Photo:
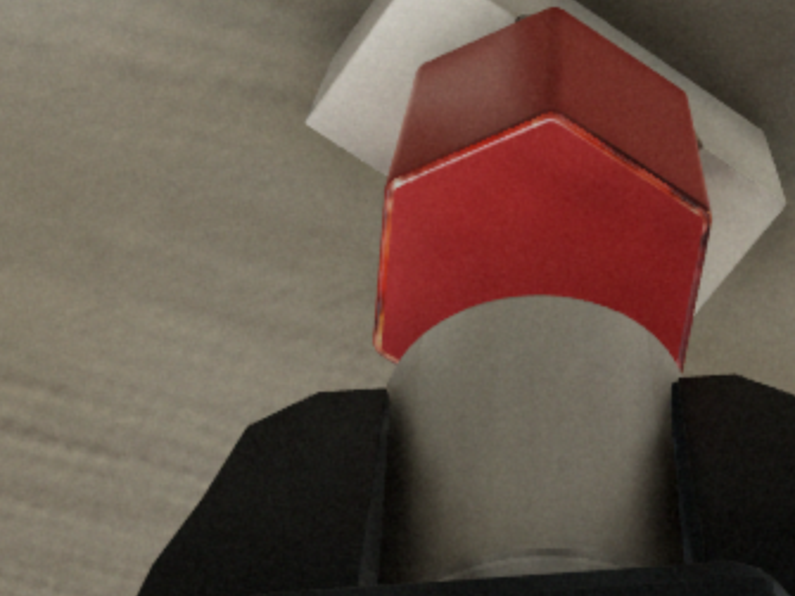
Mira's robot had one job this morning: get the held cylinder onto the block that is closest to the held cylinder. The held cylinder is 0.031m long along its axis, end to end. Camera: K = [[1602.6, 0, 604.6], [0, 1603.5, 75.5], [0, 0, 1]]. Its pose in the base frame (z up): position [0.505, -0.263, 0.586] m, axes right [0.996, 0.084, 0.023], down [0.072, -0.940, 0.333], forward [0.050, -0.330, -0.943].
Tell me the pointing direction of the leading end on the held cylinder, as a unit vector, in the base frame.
[-0.04, 0.20, -0.98]
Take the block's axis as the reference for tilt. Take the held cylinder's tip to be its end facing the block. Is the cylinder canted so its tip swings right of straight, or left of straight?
Left
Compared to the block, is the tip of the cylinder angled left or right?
Left.
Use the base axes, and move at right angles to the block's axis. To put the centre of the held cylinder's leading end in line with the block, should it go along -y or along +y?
-y
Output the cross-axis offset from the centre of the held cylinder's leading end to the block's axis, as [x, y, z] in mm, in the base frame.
[0.2, -2.9, 0.0]
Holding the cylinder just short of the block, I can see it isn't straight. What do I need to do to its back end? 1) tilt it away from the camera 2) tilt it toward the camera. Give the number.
2
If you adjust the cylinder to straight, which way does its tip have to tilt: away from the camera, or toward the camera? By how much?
Away from the camera, 12 degrees
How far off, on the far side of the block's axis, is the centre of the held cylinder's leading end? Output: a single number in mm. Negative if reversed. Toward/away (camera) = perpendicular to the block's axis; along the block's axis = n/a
-3
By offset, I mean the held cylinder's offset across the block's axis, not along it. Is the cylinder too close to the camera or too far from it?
Too close
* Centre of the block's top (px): (540, 284)
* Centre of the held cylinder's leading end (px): (536, 410)
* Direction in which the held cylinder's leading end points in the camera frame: [-0.05, -0.52, 0.85]
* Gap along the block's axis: 32 mm
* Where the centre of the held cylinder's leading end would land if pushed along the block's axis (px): (540, 261)
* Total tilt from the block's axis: 12°
